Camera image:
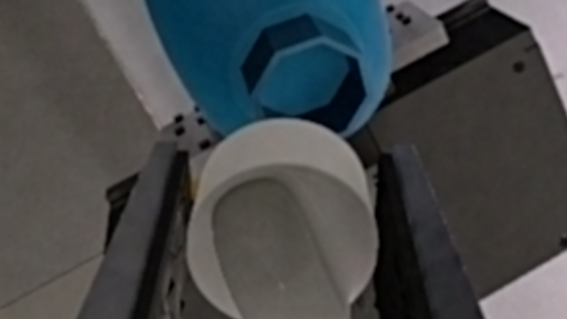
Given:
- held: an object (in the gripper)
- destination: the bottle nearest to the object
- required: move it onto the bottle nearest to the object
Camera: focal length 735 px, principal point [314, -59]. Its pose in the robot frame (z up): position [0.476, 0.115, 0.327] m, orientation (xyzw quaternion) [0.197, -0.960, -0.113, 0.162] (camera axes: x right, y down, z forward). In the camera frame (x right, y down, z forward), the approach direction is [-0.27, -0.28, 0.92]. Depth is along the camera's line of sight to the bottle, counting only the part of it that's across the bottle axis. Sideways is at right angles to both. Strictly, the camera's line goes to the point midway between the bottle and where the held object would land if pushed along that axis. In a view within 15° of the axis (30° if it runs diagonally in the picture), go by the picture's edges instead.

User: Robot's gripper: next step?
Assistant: Swing the object's rear end 12° right and 6° away from the camera, pivoting on its leading end. Shift the object 0.0136 m right and 0.0064 m toward the camera. Then push it straight on.

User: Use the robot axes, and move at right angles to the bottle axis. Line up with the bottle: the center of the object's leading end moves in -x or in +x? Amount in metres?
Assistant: 0.0047 m -x

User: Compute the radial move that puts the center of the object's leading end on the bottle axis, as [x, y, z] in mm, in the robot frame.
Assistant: [-4.7, -14.3, 0.0]

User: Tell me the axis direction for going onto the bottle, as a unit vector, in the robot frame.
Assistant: [0.00, 0.00, -1.00]
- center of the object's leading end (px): [283, 193]
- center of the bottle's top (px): [314, 95]
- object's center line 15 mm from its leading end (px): [282, 247]
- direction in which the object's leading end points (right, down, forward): [-0.04, -0.27, 0.96]
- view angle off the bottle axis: 32°
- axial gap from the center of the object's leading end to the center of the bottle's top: 0.0158 m
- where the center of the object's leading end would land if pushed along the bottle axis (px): [265, 148]
